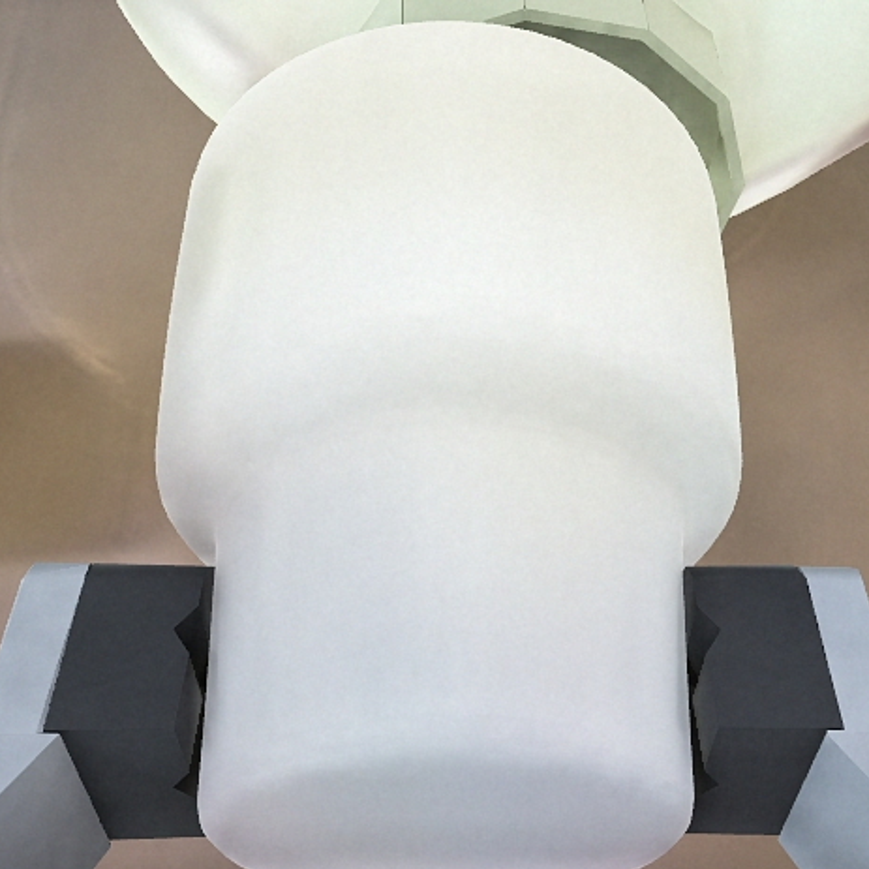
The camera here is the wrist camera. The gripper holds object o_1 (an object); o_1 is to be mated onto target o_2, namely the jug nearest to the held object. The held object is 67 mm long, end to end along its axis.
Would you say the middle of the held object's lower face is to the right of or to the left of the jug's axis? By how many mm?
left, 9.0 mm
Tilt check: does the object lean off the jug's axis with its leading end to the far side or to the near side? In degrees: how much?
far side, 0.3 deg
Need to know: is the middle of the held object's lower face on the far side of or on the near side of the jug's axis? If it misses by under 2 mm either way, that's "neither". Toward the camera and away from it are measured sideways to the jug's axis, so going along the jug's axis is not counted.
near side
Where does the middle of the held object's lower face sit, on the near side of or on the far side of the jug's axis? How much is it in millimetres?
near side, 3.8 mm
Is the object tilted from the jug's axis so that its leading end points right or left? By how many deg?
right, 2.0 deg
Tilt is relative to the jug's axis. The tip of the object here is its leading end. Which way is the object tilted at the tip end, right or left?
Right
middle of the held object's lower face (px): [455, 240]
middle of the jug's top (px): [530, 199]
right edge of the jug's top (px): [744, 185]
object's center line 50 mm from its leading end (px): [449, 643]
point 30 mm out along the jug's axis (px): [548, 395]
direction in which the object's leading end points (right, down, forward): [-0.02, -0.81, 0.59]
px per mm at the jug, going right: 8.3
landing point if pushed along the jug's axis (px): [453, 179]
